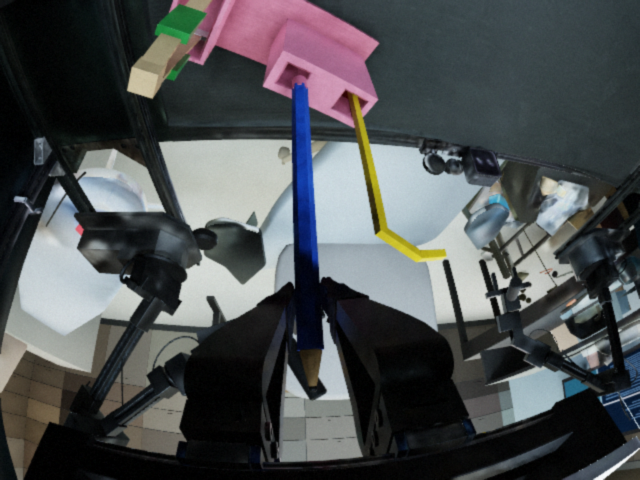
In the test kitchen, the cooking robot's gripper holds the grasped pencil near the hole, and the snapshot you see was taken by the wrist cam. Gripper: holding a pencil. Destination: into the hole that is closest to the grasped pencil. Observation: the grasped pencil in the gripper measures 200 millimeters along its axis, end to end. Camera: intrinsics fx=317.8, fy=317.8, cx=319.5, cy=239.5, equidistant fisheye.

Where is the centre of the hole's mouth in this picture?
(292, 78)
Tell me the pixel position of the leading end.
(299, 80)
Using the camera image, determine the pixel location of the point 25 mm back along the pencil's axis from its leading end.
(300, 100)
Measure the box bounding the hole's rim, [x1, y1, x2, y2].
[274, 62, 311, 93]
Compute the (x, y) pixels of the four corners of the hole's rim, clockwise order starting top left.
(287, 62), (311, 73), (298, 93), (274, 82)
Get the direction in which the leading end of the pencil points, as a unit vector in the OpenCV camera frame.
[-0.06, -0.89, 0.45]
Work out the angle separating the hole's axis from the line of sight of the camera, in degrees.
27
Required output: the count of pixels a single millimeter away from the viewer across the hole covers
1.2
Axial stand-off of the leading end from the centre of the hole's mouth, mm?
4.6 mm
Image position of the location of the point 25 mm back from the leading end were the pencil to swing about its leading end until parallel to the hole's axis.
(299, 97)
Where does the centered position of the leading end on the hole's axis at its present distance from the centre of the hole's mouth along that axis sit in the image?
(292, 80)
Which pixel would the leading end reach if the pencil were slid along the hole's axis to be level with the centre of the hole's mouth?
(299, 77)
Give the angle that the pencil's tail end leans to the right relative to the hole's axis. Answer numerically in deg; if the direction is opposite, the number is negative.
1
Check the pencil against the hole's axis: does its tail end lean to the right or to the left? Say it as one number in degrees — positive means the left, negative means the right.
-1
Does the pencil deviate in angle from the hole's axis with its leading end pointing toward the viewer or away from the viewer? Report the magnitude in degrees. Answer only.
6° toward
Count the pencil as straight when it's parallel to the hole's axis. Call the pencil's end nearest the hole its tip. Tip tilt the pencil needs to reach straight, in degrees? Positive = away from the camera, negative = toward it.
+6°
